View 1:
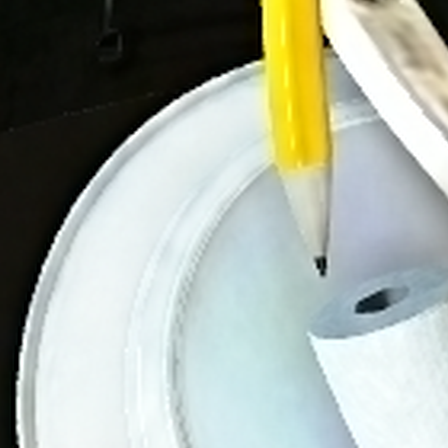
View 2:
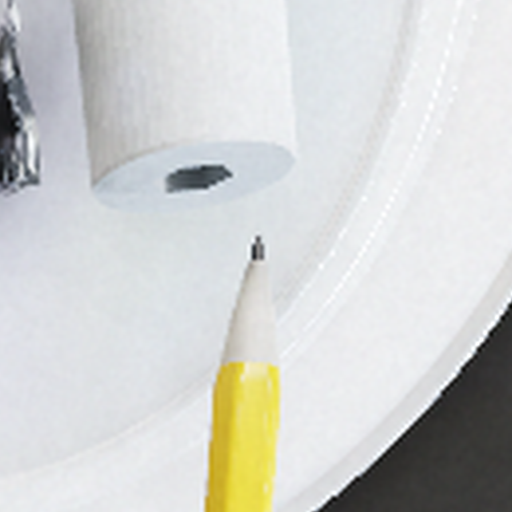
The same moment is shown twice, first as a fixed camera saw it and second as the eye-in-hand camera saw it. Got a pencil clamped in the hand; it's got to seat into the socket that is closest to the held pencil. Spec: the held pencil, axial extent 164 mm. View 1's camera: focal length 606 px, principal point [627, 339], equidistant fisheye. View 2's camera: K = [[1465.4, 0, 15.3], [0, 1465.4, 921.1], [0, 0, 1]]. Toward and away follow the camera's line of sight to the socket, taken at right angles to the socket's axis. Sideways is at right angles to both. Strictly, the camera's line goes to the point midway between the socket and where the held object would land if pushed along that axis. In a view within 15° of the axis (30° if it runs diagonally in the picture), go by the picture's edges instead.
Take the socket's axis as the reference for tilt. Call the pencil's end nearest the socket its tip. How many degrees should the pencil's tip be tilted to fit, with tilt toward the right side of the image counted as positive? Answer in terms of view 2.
-9.8°
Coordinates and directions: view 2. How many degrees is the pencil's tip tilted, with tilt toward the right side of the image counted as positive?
9.8°
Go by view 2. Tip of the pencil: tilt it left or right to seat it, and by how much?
Left by 9.8°
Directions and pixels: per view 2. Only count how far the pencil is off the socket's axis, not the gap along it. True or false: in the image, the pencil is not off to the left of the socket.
True
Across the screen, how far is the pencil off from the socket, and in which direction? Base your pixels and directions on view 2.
6 mm to the right
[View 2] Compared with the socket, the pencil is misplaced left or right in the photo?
Right
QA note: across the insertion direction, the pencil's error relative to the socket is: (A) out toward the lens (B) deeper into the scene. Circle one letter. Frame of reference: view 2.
B
